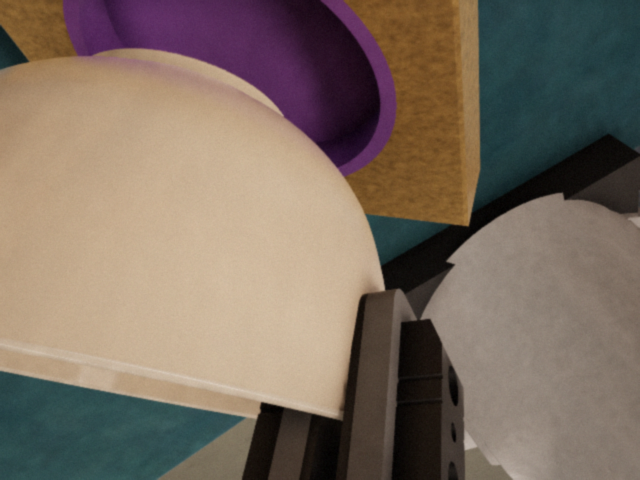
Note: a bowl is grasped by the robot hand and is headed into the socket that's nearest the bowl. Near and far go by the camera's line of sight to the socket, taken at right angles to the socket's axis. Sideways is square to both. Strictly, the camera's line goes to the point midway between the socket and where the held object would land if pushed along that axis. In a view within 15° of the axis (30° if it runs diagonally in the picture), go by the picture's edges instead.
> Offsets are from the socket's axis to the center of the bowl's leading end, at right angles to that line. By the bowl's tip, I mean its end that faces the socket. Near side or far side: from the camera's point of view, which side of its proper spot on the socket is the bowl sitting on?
Near side
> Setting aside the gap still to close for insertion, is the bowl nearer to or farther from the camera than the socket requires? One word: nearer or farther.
nearer
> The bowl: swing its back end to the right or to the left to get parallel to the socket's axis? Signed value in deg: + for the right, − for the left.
-10
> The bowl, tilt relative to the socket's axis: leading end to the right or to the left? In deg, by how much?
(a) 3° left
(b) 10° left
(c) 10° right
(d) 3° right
b
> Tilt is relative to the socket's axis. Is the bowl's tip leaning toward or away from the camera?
It's leaning toward the camera.
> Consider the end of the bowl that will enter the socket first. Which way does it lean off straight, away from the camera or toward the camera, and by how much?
Toward the camera, 7°
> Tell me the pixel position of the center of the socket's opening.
[228, 81]
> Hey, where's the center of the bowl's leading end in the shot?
[184, 111]
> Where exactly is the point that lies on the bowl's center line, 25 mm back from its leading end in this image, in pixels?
[158, 209]
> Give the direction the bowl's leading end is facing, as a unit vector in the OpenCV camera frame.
[0.17, -0.94, 0.30]
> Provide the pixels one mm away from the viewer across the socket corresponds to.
2.4
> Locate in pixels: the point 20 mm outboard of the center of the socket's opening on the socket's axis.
[200, 140]
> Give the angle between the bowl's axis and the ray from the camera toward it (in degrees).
64
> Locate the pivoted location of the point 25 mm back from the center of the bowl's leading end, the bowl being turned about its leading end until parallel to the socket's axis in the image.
[141, 197]
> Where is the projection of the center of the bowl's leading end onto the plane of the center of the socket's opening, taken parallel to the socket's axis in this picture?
[212, 55]
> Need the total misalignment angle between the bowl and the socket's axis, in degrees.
12
